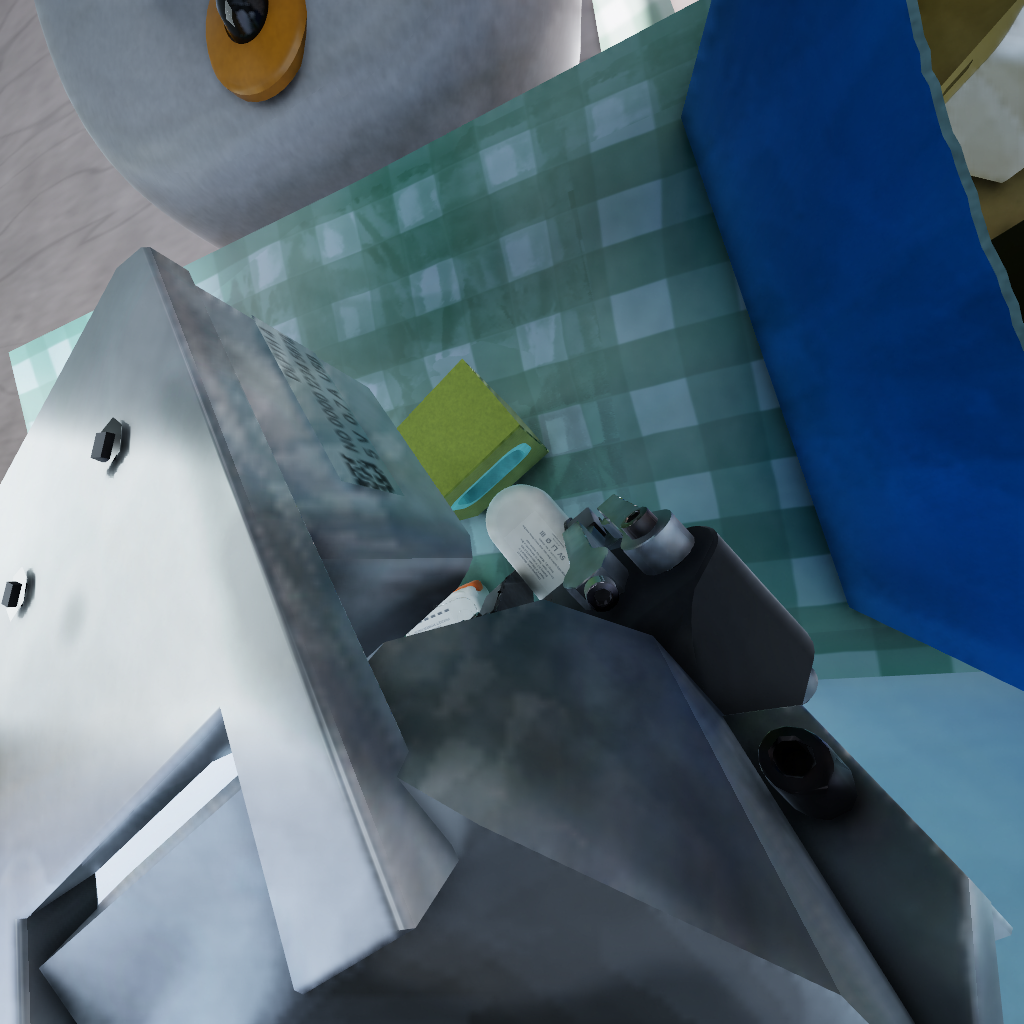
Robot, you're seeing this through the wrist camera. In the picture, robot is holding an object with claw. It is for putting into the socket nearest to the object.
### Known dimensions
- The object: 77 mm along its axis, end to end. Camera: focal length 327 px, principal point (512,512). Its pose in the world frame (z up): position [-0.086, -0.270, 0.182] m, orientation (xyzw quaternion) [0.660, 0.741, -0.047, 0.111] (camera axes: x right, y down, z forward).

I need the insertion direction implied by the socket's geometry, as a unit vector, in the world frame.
[-0.68, -0.73, 0.00]
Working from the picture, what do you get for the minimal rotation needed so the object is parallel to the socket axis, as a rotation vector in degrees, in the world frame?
[-3, 3, -1]
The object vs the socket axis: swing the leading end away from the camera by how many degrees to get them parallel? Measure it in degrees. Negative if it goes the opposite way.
-5
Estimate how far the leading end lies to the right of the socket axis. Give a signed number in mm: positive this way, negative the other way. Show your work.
Leading end at (501,494), socket at (492,478)
Gap along the axis ≈ 9.3 mm
Pushed straight in, it lands at (490,480)
Its miss has a component of 3.2 px to the left
Scale that way ≈ 1.87 px/mm
Offset = 3.2 / 1.87 = 1.7 mm
Answer: -1.7
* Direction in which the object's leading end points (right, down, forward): [-0.63, -0.76, 0.17]
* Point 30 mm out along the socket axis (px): (528,521)
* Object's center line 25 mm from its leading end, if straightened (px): (531,529)
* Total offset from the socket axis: 2.4 mm
